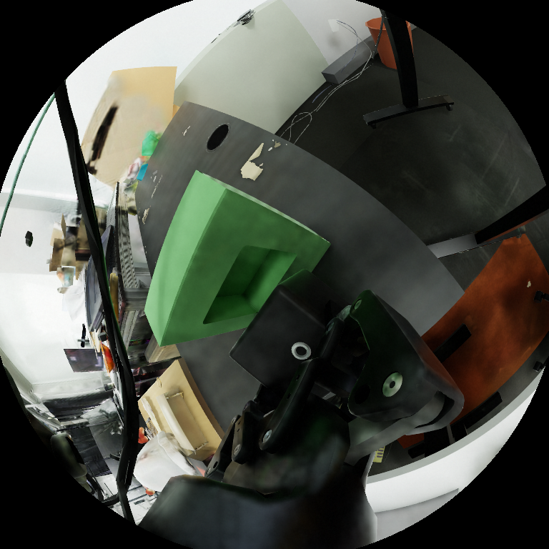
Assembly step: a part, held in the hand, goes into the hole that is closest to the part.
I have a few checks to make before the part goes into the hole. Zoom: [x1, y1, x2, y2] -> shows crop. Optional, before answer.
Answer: [150, 220, 350, 420]
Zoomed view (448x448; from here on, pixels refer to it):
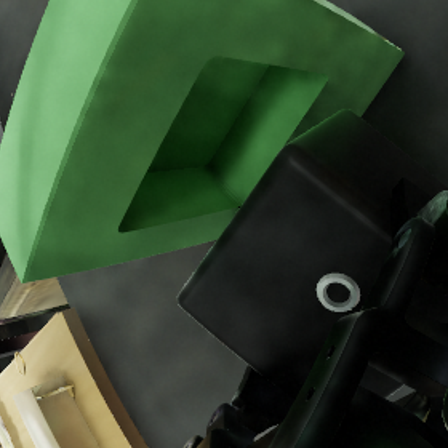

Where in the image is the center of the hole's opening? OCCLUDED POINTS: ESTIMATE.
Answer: (230, 149)

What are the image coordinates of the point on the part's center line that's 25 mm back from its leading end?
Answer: (318, 238)

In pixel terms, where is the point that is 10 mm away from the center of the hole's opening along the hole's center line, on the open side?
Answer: (246, 166)

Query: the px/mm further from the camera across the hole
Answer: 1.3

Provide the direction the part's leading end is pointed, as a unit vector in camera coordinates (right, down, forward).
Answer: [-0.77, -0.60, 0.20]

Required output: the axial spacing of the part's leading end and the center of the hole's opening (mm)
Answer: 20.8

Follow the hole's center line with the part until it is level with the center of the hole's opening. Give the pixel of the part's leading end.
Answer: (231, 160)

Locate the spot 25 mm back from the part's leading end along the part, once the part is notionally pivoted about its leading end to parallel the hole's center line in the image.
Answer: (311, 243)

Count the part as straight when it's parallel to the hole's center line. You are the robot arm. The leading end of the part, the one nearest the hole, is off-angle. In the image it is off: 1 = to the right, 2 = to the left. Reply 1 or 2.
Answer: 2

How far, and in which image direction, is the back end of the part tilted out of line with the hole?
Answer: 7° to the right

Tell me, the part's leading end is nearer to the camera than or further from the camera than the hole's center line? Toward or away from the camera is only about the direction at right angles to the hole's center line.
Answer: Further

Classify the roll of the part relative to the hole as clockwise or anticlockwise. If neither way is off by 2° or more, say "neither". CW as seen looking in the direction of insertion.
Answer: neither

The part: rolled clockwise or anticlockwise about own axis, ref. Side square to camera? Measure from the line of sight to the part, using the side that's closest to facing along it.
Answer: Anticlockwise

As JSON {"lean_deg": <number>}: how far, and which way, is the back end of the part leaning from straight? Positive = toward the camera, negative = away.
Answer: {"lean_deg": -15}

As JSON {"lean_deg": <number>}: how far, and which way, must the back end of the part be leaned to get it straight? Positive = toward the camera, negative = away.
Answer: {"lean_deg": 15}
